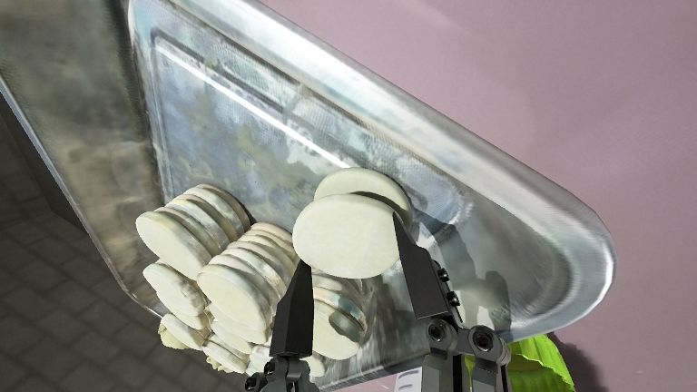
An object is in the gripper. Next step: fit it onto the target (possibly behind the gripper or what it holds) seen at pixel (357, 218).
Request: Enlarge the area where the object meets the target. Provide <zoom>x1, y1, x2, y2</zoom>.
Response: <zoom>250, 180, 440, 370</zoom>
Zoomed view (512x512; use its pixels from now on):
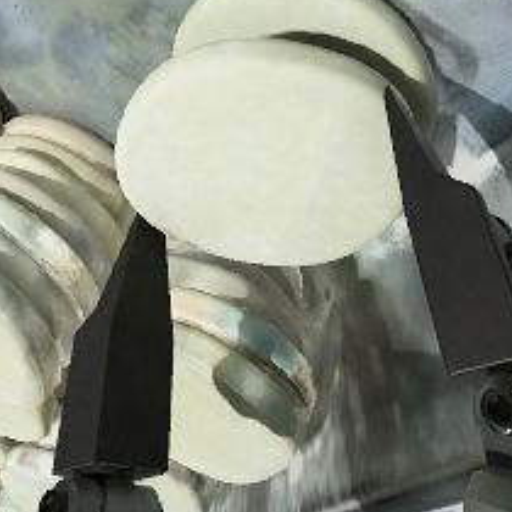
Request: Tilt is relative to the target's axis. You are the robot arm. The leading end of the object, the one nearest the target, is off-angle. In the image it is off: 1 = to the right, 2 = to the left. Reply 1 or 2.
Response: 2
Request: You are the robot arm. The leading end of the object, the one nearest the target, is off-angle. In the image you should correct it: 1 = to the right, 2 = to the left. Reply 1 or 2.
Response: 1
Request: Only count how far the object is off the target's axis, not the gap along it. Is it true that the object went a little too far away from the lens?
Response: Yes
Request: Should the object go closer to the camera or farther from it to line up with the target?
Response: Closer
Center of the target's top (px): (290,104)
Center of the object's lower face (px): (267,152)
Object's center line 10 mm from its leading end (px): (264,182)
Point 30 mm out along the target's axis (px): (251,181)
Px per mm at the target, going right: 3.7
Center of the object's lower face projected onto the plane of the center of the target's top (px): (284,117)
